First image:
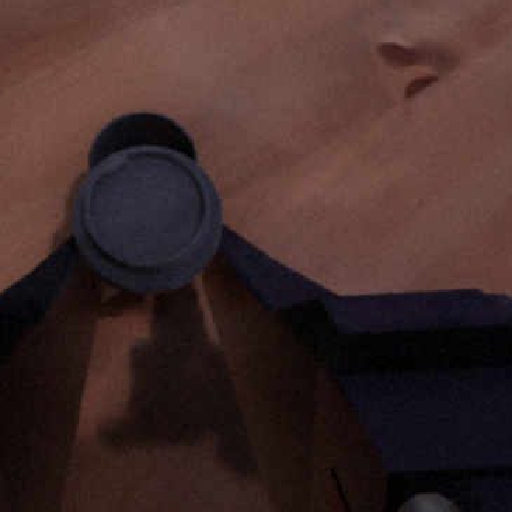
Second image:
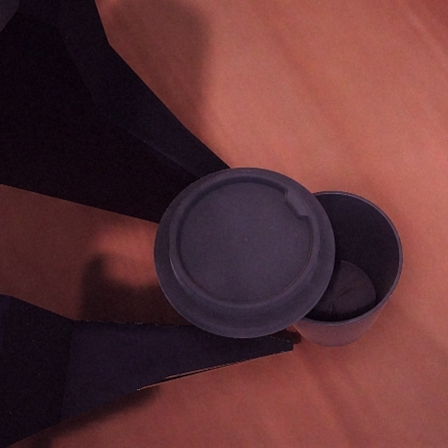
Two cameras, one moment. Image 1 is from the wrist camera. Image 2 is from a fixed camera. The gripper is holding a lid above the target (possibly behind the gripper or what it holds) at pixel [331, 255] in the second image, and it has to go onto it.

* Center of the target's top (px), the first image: [142, 158]
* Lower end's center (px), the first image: [147, 214]
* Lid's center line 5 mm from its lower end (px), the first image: [146, 206]
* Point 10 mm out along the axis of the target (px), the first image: [142, 142]
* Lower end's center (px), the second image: [246, 251]
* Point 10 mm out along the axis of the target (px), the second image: [331, 238]
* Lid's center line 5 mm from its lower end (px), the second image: [245, 242]
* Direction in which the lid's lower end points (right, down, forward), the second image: [-0.14, 0.41, 0.90]
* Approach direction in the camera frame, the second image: [-0.06, 0.40, 0.92]
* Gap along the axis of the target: 5.1 mm
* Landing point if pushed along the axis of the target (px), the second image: [249, 259]
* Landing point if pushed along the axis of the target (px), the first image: [147, 221]
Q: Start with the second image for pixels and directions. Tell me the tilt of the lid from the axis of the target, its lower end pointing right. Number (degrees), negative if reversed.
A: -5
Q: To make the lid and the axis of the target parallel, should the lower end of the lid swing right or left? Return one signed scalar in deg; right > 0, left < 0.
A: 5
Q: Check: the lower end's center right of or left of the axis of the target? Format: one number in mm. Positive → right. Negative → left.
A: -17.4
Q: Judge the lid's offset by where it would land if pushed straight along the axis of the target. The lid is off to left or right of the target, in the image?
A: Left
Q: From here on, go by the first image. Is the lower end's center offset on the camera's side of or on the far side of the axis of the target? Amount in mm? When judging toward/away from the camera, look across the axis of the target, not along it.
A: Camera's side, 17.5 mm
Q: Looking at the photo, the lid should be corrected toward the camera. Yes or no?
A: No
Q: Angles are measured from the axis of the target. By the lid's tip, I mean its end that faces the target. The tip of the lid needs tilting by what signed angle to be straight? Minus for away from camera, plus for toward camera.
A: -5°
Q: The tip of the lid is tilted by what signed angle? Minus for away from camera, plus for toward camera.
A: +5°
